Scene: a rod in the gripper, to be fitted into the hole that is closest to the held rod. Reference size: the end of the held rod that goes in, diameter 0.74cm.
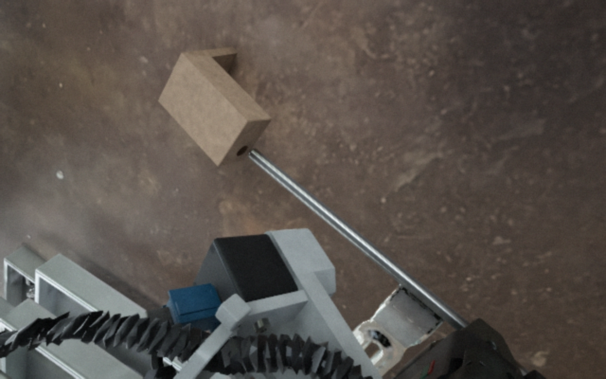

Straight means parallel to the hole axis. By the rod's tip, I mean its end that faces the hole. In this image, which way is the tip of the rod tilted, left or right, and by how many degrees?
Left, 7 degrees
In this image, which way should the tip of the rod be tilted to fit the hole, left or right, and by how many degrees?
Right, 7 degrees
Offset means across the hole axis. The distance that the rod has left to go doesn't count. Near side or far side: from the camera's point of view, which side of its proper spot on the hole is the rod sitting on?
Far side
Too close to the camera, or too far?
Too far.
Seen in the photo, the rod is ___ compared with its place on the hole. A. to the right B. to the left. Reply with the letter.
A
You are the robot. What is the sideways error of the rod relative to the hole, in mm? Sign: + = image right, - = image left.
+3 mm
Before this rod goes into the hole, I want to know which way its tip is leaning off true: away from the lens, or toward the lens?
Away from the lens
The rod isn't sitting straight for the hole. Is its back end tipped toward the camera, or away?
Toward
